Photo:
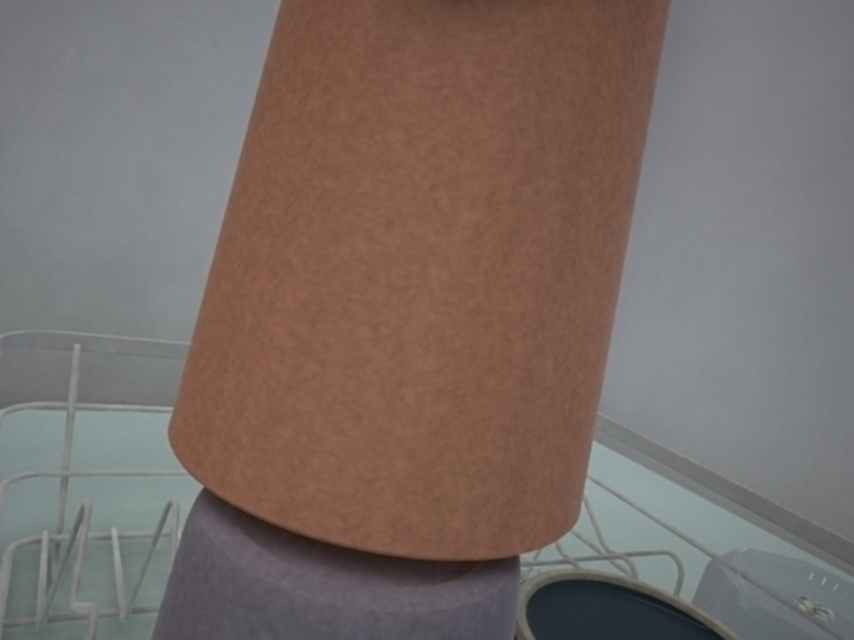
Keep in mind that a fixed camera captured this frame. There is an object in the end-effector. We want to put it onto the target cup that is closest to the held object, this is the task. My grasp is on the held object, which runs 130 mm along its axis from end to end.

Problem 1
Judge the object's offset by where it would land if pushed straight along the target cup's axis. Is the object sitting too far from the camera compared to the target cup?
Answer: Yes
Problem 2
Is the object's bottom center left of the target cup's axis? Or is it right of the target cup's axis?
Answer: right
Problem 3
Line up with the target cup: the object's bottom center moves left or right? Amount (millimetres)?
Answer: left, 0.7 mm
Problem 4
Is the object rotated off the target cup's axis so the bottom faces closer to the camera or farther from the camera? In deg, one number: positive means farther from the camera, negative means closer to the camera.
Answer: 0.7
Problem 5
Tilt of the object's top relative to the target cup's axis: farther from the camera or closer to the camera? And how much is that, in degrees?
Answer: closer, 0.7 deg
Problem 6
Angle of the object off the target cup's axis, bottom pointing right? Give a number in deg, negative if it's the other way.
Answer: -0.4
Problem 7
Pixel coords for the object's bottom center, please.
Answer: (380, 449)
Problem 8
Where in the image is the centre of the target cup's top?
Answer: (364, 510)
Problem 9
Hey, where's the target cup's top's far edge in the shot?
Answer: (376, 454)
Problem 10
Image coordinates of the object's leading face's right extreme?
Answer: (574, 490)
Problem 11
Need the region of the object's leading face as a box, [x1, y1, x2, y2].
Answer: [167, 383, 579, 562]
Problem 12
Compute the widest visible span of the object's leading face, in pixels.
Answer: 420 px
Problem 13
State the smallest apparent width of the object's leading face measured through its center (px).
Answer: 159 px
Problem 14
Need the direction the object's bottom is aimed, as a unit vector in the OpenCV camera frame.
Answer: [-0.22, 0.96, 0.15]
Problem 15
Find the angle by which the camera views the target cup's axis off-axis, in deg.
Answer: 64.8 deg
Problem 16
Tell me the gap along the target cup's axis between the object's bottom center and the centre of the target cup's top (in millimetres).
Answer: 4.3 mm
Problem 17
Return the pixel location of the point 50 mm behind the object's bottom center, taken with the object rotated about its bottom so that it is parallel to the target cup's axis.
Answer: (429, 222)
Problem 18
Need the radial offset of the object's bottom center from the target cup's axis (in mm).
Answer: 21.4 mm
